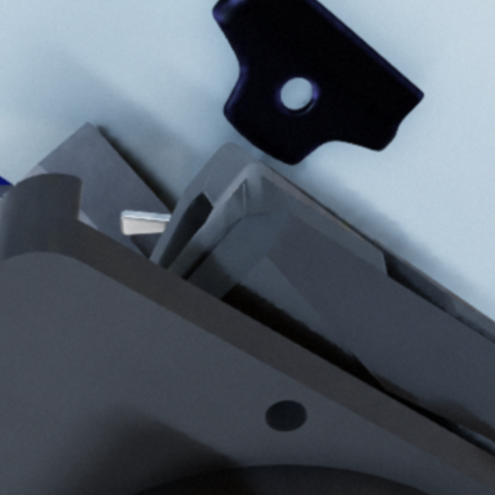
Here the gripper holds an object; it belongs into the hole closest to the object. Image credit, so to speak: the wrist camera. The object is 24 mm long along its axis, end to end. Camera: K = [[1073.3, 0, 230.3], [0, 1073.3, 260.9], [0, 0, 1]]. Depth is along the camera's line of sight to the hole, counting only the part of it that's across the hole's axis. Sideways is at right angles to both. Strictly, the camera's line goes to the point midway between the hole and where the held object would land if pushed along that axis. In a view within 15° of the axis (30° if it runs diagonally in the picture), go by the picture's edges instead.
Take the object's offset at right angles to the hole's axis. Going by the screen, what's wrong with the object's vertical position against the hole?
It's high
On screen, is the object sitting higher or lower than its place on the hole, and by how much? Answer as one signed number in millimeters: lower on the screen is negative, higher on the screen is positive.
+4.2 mm
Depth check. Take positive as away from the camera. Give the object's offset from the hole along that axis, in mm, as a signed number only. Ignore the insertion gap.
-4.9
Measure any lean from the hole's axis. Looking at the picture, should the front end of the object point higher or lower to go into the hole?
higher
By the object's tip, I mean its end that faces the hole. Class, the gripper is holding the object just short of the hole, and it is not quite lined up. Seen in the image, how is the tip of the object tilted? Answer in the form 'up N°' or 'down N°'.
down 7°
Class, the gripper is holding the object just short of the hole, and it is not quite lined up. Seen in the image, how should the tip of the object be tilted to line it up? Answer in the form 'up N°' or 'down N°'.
up 7°
